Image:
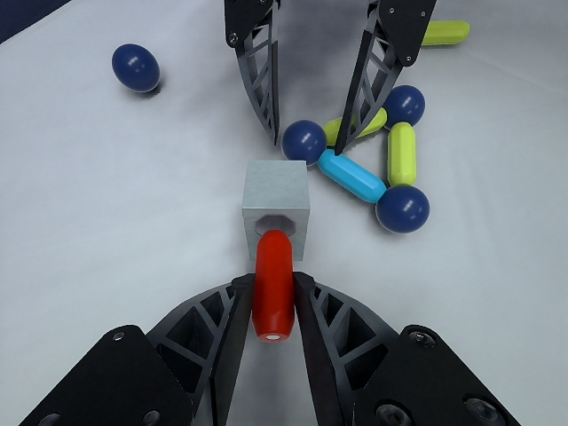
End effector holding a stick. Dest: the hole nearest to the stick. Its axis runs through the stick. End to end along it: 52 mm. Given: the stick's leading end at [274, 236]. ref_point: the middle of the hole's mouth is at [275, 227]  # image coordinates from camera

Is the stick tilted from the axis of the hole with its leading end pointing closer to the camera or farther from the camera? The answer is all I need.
Farther
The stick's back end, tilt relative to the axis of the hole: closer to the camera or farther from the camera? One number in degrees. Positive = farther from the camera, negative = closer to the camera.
-3
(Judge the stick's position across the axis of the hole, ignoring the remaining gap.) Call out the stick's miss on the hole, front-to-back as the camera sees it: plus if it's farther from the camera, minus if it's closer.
+5.6 mm
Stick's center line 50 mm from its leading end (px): [273, 332]
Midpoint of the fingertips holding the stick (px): [273, 289]
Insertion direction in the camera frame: [0.00, -0.76, 0.65]
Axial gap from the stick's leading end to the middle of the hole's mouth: 1.9 mm
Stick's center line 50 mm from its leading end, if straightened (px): [272, 334]
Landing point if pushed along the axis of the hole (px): [274, 233]
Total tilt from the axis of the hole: 3°
